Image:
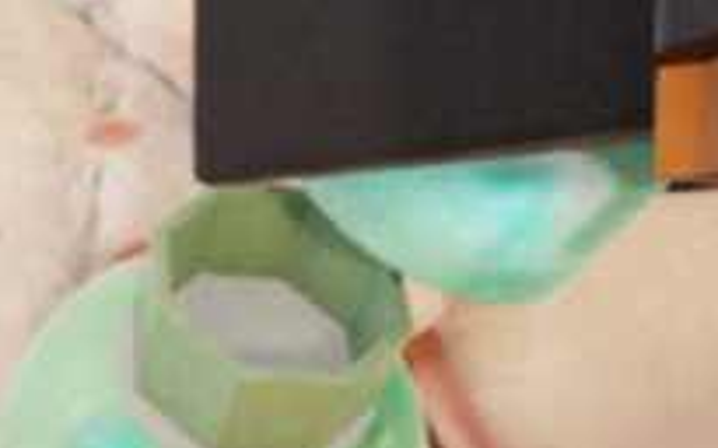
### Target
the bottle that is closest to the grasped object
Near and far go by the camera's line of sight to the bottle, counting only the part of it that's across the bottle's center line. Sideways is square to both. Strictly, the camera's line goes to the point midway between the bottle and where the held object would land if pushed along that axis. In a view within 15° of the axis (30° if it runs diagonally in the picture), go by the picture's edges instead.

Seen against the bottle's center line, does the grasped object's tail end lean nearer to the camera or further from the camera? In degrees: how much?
Further, 9°

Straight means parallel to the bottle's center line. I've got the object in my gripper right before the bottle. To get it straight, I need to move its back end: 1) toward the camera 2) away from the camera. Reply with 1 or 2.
1

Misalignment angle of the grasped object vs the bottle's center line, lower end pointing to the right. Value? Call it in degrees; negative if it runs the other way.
-11

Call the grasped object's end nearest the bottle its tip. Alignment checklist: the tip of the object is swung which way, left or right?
left

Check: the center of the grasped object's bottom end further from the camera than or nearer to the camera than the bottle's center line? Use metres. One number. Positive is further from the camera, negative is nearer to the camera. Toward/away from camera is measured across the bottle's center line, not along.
0.0064
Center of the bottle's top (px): (281, 277)
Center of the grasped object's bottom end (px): (427, 172)
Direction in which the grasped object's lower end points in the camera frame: [-0.35, 0.61, 0.71]
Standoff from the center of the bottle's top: 0.0146 m
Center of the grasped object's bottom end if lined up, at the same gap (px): (319, 179)
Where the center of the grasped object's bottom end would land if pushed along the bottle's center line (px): (380, 269)
